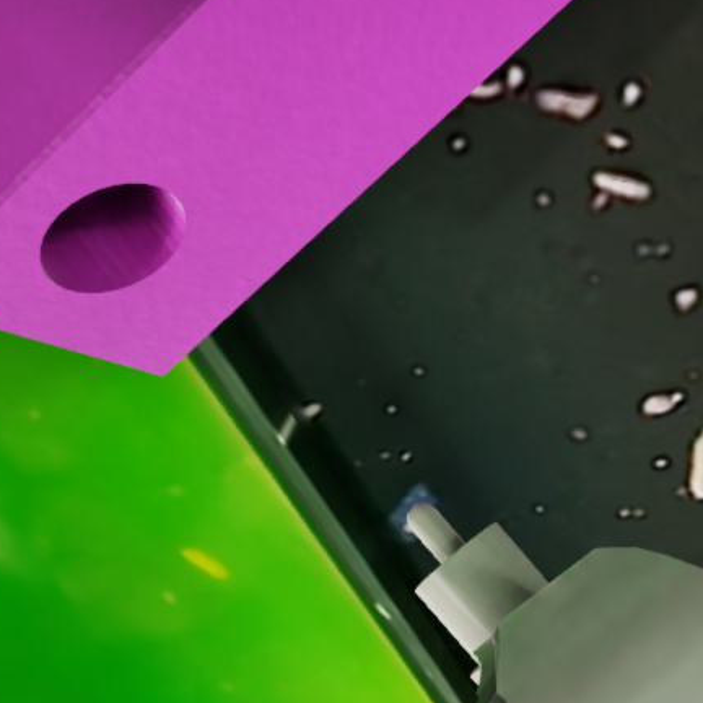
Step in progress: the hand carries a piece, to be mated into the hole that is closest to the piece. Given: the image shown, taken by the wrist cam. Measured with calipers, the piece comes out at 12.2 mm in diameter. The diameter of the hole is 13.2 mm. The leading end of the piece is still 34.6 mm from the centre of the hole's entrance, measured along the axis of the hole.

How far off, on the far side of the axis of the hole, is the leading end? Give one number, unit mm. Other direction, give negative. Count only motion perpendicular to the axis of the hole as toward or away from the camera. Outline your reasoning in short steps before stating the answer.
Leading end at [412, 506], hole at [116, 240]
Gap along the axis ≈ 34.6 mm
Pushed straight in, it lands at [203, 224]
Its miss has a component of 30.8 px farther from the camera
Scale that way ≈ 7.26 px/mm
Offset = 30.8 / 7.26 = 4.2 mm
=> 4.2

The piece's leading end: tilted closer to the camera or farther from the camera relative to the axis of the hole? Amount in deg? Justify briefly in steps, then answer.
If it were straight, the piece would be seen about 74° from end-on
It's seen about 82° from end-on
Its tail end leans 82 - 74 = 8° farther from the camera, so its leading end points closer to the camera
=> Closer, 8°

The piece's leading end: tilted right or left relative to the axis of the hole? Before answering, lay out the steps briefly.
Leading end at [412, 506]
10 mm back along its center line: [483, 589]
If it were straight, that would be at [476, 593]
The difference has a component of 8.7 px right
At about 10.99 px/mm, that's 8.7 / 10.99 = 0.8 mm
Its tail end leans asin(0.8 / 10) = 5° that way, so its leading end points left
=> Left
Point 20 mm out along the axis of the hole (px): [240, 412]
